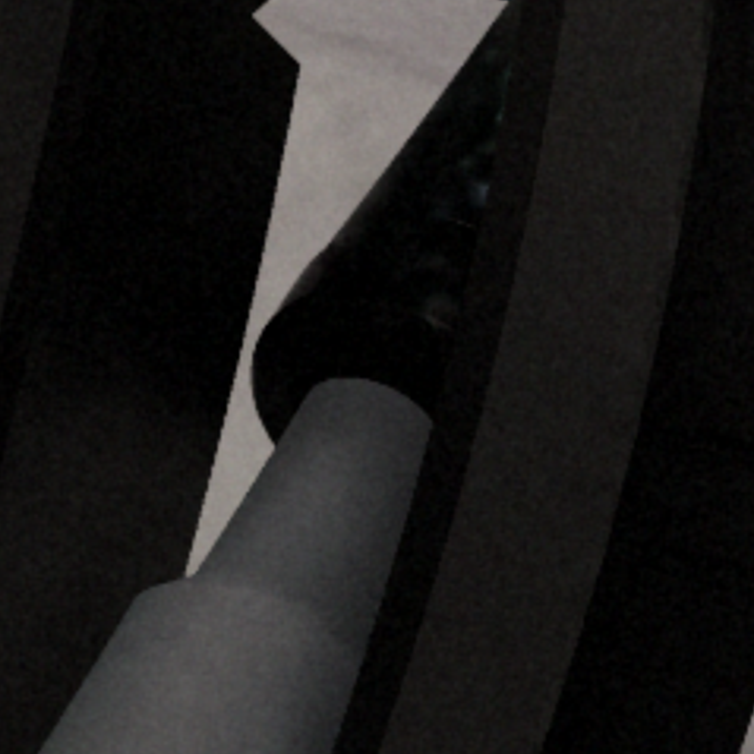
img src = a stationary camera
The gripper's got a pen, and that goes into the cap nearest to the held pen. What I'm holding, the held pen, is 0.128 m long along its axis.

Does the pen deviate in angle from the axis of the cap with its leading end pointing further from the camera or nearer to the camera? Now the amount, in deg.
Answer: Nearer, 8°
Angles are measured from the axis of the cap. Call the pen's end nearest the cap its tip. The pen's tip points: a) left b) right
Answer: a
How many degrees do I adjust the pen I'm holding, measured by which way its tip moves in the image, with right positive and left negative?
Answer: 3°
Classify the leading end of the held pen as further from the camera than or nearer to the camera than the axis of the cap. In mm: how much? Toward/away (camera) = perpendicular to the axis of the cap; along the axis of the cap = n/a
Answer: Nearer, 7.8 mm
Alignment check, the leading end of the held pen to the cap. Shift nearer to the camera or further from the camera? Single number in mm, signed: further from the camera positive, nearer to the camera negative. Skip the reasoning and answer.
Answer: +7.8
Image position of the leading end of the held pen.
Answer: (419, 326)
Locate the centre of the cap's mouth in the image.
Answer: (387, 422)
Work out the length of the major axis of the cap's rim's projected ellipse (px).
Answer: 219 px
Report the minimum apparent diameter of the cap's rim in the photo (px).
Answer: 157 px
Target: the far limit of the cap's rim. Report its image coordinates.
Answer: (350, 487)
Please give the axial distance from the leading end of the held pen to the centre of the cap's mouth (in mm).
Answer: 1.1 mm
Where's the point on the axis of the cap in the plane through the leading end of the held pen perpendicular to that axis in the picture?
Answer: (380, 435)
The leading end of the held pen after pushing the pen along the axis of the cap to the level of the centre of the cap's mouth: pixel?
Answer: (426, 313)
